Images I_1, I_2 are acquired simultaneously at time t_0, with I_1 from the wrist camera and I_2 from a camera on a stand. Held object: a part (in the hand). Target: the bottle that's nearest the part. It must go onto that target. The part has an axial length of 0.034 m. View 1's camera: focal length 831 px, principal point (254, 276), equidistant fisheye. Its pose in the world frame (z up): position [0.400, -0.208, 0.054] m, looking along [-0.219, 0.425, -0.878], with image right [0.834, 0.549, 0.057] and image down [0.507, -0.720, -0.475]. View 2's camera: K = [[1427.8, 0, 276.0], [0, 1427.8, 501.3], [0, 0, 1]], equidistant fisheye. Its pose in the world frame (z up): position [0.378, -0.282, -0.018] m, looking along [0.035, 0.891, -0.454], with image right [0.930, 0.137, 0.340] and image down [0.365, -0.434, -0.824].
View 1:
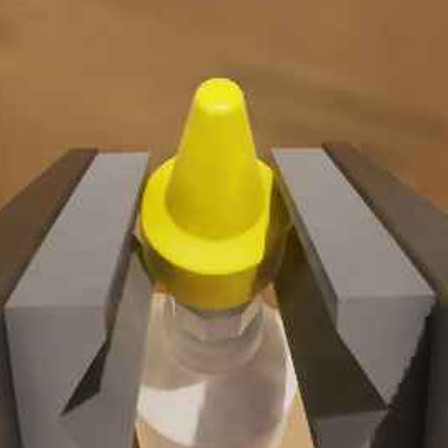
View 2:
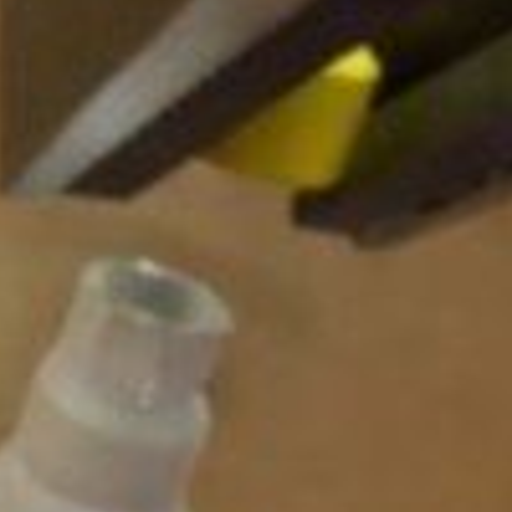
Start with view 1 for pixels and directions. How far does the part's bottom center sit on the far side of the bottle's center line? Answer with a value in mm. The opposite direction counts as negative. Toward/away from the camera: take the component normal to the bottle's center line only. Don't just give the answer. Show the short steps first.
View 1: bottom at (213, 248), bottle at (214, 279)
View 2: bottom at (231, 143), bottle at (158, 294)
Let g be the gap along the axis, d the offset away from view 1's camera, and s the offset to the right in view 1
s ≈ -0.4 mm
In view 1 it looks 4.4 mm out along the axis: 0.47 g + 0.88 d = 4.4
In view 2 it looks 14.9 mm out along the axis: 0.93 g + 0.32 d + 0.16 s = 14.9
Solving: g = 17.6 mm, d = -4.4 mm
Final answer: -4.4
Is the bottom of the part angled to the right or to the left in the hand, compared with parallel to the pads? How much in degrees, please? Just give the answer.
left, 1 degree
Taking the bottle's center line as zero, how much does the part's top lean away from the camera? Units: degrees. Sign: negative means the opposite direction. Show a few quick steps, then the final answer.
If it were straight, the part would be seen about 30° from end-on
It's seen about 30° from end-on
Its top leans 30 - 30 = 0°
Final answer: 0
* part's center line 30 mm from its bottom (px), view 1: (218, 115)
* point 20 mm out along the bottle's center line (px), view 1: (217, 213)
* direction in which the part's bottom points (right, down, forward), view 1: [-0.06, 0.47, 0.88]
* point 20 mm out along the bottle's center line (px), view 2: (226, 102)
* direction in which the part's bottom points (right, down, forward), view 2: [-0.35, 0.82, 0.46]
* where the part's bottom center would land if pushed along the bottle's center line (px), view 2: (169, 315)
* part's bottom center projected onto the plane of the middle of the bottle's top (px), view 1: (211, 302)
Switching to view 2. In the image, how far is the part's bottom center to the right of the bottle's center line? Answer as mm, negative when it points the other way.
1.7
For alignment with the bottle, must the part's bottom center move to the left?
yes
